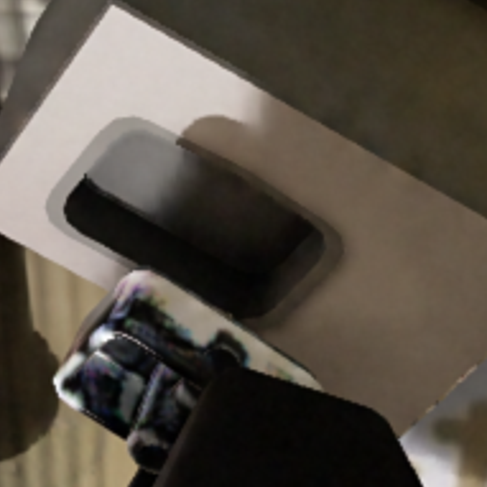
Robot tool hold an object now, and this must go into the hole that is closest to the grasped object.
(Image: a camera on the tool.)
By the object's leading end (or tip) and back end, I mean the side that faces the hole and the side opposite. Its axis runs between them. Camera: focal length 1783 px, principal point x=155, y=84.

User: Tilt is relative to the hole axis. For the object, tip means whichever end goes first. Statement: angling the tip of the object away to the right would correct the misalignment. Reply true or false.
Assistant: false
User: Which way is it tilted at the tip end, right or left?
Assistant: right
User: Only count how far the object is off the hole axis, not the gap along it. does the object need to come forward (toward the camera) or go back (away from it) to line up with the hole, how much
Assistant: back, 3.5 mm
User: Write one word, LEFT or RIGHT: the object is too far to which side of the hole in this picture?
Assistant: RIGHT
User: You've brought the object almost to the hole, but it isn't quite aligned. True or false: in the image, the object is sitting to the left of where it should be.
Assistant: False
